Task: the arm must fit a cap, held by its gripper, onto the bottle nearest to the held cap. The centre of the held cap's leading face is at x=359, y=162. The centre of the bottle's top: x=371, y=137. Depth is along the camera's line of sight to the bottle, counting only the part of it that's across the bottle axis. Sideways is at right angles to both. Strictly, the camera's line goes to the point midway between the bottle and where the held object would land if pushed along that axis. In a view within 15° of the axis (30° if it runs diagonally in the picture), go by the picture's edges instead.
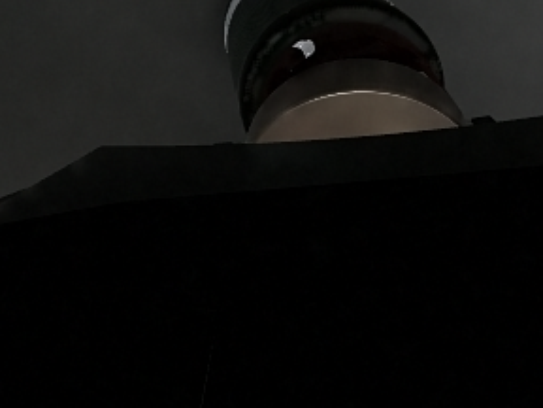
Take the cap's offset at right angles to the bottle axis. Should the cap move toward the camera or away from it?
away
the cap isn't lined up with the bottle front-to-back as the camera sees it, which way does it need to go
back, away from the camera
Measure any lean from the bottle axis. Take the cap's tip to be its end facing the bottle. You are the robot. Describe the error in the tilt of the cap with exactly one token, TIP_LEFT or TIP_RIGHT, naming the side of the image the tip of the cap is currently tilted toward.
TIP_RIGHT
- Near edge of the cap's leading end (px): x=302, y=70
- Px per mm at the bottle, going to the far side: 3.3
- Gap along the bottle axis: 16.0 mm
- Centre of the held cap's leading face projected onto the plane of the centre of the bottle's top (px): x=343, y=135
